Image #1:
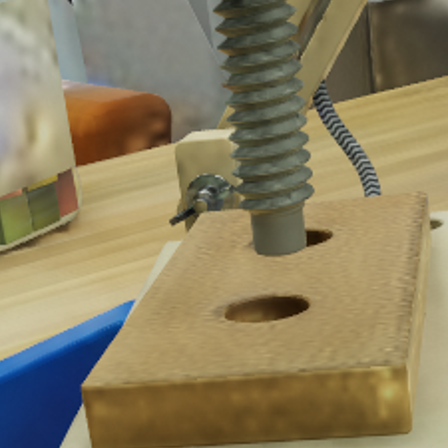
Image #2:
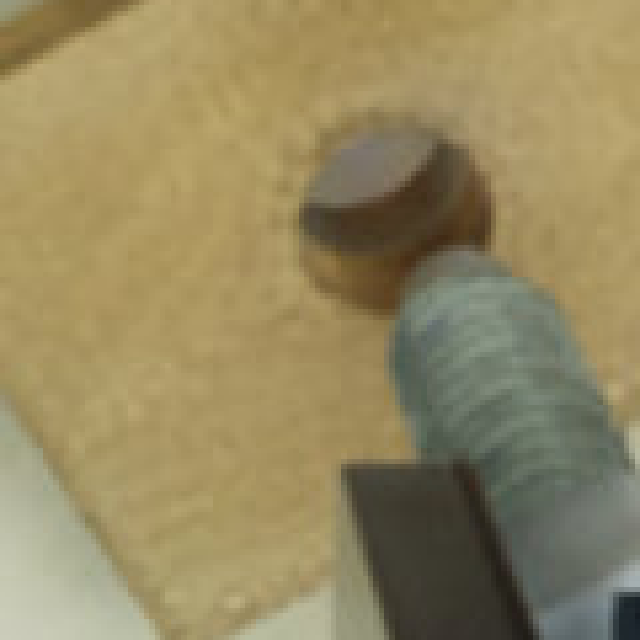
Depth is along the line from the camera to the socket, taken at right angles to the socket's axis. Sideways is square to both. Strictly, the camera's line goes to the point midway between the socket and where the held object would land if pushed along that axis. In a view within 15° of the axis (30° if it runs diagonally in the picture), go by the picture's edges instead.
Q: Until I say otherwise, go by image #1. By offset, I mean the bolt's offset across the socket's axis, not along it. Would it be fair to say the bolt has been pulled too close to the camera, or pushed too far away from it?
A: pushed
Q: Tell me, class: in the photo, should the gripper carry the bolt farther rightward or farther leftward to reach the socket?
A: It should carry it farther leftward.
